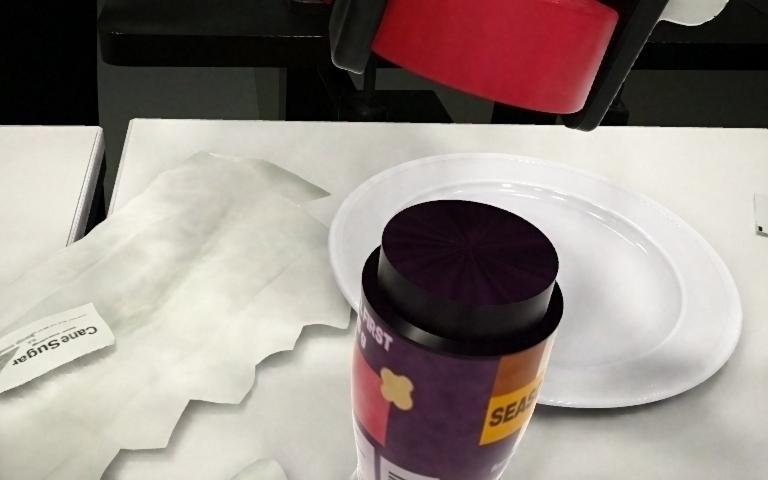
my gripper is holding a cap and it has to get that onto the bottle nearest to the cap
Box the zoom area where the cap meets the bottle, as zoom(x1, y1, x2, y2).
zoom(250, 0, 720, 470)
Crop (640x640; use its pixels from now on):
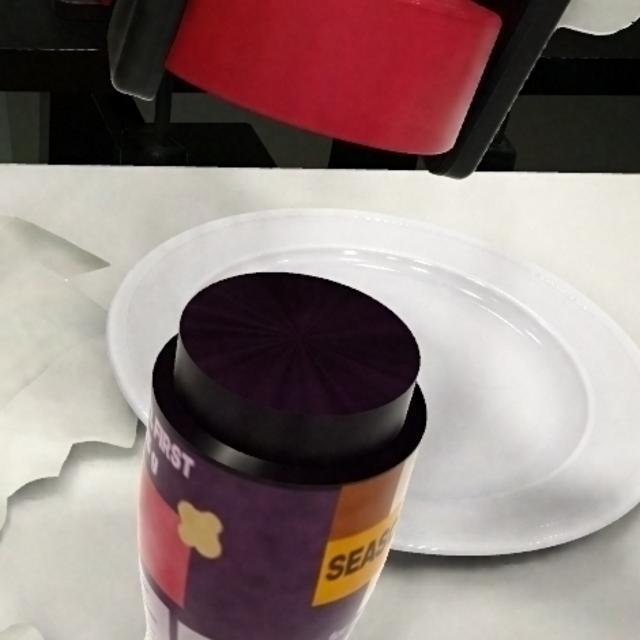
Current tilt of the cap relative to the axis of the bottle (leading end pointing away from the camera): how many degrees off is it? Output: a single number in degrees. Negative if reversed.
-12
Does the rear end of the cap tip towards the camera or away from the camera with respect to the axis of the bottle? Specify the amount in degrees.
away, 12 degrees
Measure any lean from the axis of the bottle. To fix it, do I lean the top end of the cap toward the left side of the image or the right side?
Left side
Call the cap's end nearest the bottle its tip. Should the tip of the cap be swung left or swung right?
It should be swung right.
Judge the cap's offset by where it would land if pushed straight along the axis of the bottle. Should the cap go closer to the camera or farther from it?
Closer
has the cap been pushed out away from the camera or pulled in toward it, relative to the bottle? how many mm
pushed out away from the camera, 5.9 mm
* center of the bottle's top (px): (299, 337)
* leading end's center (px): (300, 94)
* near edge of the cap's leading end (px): (296, 127)
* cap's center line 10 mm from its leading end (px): (321, 31)
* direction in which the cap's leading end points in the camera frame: [-0.28, 0.87, 0.41]
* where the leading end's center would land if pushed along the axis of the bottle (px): (262, 311)
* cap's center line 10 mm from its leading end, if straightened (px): (311, 31)
